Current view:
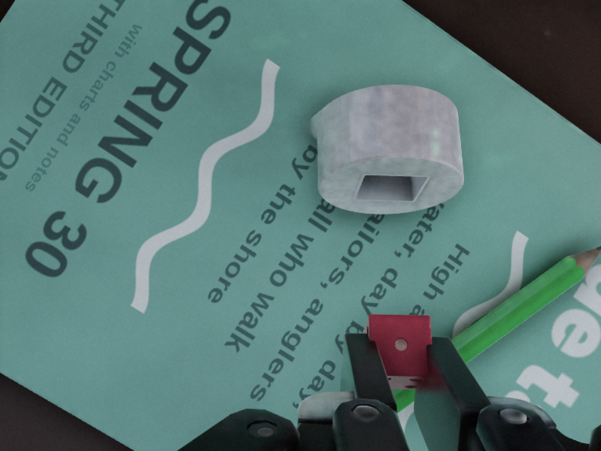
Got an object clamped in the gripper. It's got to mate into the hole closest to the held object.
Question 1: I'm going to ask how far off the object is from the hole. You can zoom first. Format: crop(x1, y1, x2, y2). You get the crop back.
crop(260, 100, 560, 400)
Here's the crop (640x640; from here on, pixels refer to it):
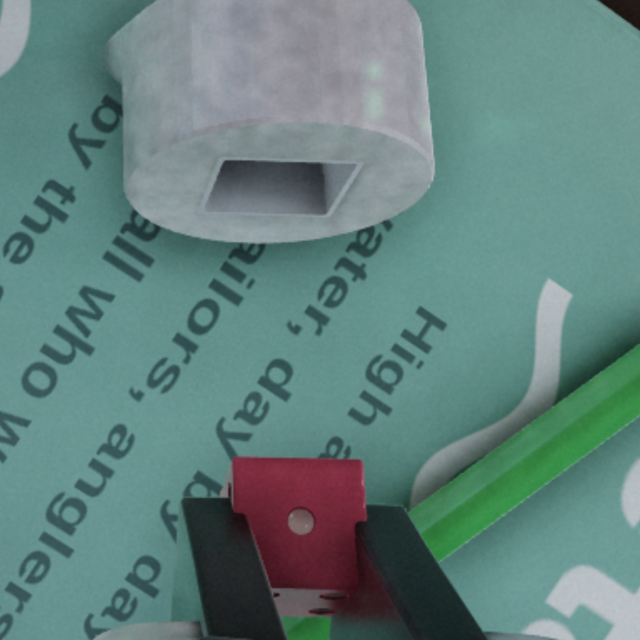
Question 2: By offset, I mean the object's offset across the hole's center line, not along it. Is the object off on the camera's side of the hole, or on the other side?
the other side
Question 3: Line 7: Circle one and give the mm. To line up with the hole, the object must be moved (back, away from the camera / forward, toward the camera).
Forward, toward the camera, 5.4 mm
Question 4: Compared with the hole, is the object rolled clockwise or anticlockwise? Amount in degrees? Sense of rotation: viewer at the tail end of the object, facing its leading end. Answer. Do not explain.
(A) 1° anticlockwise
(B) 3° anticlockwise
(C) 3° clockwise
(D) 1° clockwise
B
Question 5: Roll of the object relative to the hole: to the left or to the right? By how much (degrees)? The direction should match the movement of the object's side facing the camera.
3° left
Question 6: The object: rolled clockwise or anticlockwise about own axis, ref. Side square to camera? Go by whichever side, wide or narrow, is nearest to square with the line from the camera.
clockwise
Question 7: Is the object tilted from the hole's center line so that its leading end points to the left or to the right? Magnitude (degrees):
0°
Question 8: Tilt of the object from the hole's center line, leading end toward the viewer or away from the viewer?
away
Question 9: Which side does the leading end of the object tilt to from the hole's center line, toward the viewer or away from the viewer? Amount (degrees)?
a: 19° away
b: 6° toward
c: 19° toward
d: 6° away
d
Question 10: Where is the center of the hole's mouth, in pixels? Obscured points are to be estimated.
(277, 188)
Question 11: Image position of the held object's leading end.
(288, 476)
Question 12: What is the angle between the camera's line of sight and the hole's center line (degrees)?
67
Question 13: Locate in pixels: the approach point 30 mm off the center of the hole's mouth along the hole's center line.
(290, 431)
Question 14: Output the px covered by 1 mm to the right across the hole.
8.3
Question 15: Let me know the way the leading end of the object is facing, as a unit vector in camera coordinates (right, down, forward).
[0.02, -0.90, 0.43]
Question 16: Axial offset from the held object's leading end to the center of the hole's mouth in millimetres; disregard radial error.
34.1 mm
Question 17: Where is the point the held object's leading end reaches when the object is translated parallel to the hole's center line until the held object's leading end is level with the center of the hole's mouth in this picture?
(274, 205)
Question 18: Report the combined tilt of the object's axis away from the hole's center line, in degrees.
6
